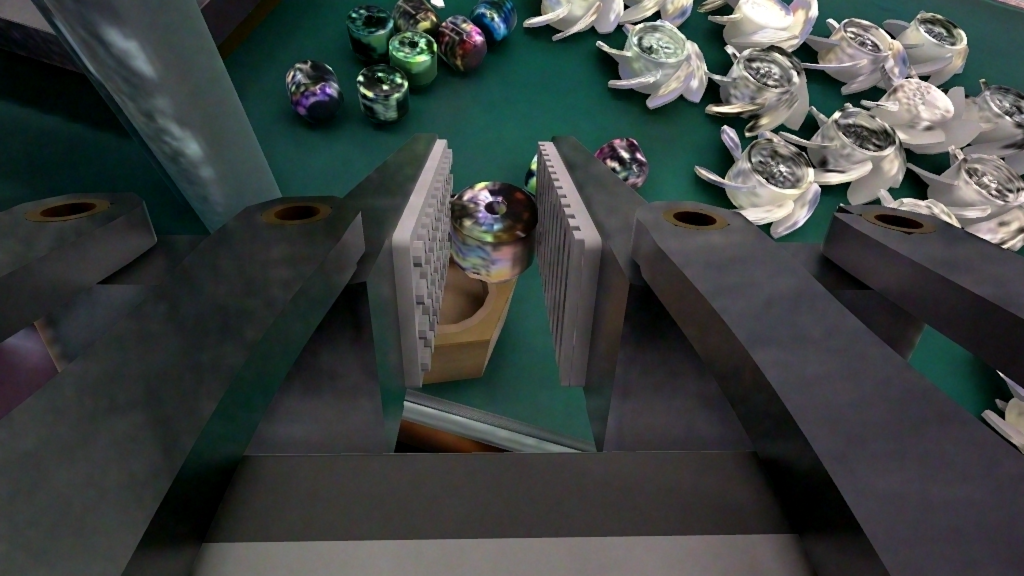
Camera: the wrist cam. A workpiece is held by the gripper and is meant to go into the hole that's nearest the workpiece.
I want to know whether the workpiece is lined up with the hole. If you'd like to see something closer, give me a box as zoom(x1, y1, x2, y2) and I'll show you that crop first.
zoom(300, 140, 620, 460)
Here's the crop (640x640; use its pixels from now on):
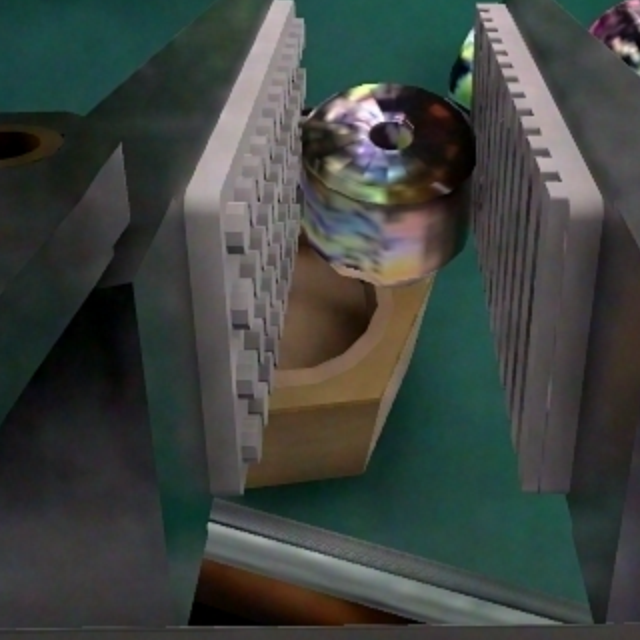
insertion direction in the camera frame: [-0.13, 0.47, 0.88]
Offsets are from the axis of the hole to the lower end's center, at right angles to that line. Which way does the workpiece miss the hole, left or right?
right
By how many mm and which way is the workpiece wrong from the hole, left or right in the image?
11.8 mm right
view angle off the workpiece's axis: 43.2°
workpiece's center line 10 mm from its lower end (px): [388, 182]
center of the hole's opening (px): [285, 284]
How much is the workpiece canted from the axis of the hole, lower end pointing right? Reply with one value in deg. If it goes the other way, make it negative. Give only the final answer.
4.2
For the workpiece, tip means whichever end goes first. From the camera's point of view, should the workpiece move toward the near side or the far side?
Toward the far side.
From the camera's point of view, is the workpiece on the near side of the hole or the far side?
The near side.
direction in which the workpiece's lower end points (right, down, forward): [-0.06, 0.65, 0.76]
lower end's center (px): [385, 246]
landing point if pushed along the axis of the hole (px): [370, 323]
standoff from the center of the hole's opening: 20.3 mm
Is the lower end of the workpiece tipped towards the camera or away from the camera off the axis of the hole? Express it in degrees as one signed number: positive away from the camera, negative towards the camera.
-12.1
